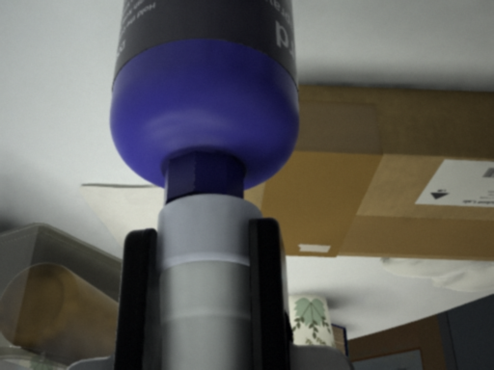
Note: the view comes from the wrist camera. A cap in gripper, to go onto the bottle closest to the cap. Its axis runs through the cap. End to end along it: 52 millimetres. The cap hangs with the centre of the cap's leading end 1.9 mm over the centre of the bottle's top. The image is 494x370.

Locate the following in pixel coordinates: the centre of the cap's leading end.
x=210, y=217
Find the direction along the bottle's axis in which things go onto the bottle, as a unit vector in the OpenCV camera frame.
[-0.01, -0.87, 0.49]
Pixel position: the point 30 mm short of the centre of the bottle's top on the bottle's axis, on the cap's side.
x=199, y=335
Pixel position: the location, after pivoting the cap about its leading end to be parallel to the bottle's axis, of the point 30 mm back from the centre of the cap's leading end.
x=208, y=343
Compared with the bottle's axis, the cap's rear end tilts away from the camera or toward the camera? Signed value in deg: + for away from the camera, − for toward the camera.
1
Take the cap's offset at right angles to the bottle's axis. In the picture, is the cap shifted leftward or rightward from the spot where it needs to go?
It's shifted rightward.
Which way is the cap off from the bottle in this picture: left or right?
right
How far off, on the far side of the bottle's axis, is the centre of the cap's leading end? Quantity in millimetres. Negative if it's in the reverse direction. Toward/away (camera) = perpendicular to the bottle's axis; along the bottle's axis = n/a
0
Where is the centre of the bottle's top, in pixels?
x=203, y=210
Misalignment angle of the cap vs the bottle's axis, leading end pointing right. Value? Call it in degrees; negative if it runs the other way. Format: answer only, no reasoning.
-1
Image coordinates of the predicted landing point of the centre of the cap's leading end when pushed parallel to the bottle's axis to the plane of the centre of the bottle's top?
x=210, y=210
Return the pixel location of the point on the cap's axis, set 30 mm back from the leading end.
x=209, y=344
